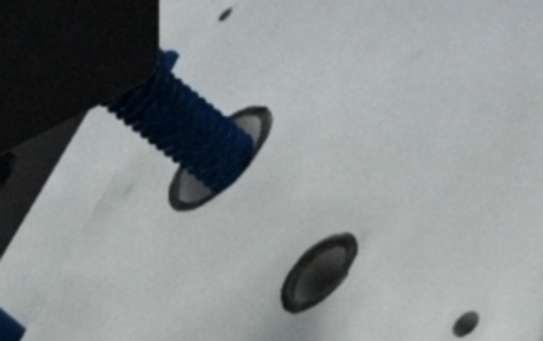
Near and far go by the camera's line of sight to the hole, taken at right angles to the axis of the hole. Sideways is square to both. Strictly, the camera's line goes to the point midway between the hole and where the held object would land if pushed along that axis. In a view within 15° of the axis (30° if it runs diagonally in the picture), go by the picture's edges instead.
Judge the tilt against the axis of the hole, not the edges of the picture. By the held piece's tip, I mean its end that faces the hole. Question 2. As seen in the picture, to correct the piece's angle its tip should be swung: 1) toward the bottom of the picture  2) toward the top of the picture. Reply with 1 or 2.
1
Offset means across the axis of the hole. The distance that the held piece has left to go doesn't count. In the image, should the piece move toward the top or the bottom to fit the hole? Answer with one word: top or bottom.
bottom
